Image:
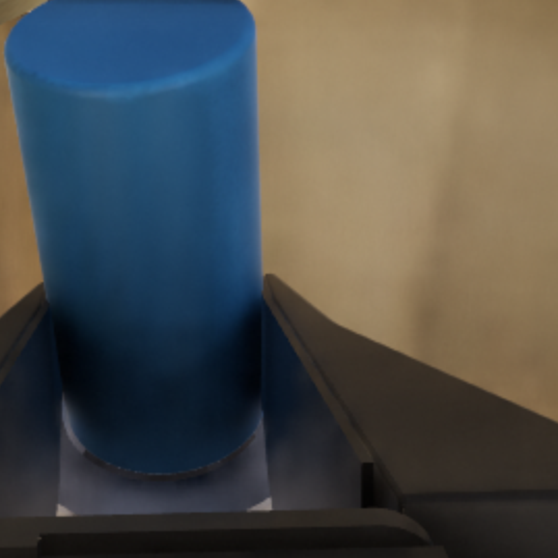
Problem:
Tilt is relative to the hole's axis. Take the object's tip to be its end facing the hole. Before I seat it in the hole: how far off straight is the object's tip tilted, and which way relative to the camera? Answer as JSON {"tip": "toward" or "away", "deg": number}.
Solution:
{"tip": "toward", "deg": 4}
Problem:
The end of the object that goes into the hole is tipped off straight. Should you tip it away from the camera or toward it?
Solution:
away
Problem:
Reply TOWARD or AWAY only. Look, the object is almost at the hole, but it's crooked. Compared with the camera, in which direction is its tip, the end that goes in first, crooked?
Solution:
TOWARD
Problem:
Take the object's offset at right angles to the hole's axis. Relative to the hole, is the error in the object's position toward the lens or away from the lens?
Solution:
Toward the lens
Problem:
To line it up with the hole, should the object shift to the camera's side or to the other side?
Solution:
the other side
